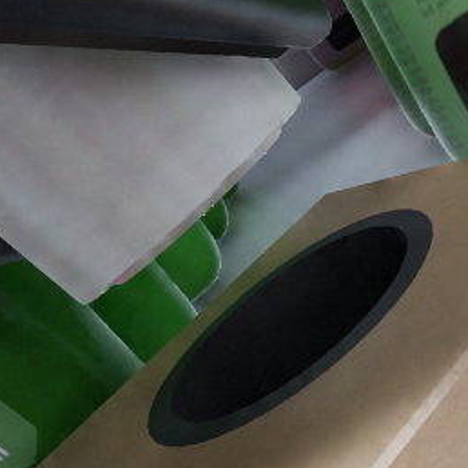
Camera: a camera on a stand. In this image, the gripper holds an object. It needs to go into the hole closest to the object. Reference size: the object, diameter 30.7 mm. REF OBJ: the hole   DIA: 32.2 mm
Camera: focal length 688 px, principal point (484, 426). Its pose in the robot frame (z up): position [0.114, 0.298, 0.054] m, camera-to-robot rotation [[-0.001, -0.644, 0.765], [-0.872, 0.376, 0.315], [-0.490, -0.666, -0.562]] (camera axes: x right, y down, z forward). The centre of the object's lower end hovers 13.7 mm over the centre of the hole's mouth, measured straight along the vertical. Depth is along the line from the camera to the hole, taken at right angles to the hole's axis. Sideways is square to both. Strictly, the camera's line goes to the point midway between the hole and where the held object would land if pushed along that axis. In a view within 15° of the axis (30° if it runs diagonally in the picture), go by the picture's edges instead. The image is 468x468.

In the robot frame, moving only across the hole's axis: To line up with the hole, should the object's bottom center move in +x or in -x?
-x
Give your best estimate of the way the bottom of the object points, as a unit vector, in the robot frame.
[-0.02, -0.12, -0.99]
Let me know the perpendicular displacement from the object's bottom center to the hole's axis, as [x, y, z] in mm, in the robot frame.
[-2.9, -1.0, 0.0]
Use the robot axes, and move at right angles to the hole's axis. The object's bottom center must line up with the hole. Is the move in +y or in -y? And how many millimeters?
1 mm -y
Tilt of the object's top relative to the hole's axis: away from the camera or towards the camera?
Away
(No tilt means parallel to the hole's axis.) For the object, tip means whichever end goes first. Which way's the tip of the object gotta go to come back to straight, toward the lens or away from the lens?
Away
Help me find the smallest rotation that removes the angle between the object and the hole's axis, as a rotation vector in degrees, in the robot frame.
[7, -1, 0]
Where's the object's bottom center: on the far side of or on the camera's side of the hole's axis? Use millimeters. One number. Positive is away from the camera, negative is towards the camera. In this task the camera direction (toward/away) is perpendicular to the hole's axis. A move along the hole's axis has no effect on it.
3
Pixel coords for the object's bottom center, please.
(200, 207)
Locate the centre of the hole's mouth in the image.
(286, 316)
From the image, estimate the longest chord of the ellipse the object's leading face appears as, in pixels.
298
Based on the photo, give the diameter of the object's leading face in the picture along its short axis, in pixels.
18
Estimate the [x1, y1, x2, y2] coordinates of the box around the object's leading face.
[91, 107, 308, 312]
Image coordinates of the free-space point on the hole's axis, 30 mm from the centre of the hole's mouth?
(64, 57)
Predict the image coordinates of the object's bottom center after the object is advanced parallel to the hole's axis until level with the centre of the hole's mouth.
(285, 306)
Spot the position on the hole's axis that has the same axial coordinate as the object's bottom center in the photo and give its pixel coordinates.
(198, 213)
